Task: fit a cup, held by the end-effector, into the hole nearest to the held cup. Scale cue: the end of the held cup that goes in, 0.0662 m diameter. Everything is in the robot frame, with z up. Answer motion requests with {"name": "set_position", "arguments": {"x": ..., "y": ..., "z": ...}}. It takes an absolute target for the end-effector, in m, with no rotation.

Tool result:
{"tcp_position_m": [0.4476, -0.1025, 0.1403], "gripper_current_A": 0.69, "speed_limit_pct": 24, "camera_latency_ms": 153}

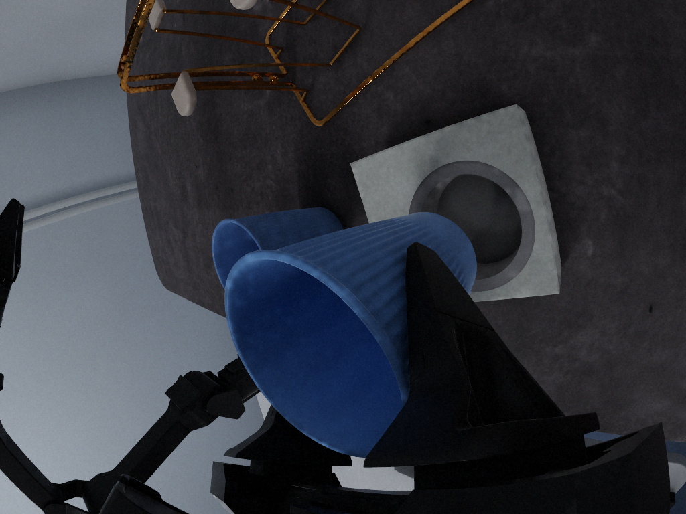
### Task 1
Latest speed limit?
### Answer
24%

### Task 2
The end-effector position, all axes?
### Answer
[0.4476, -0.1025, 0.1403]
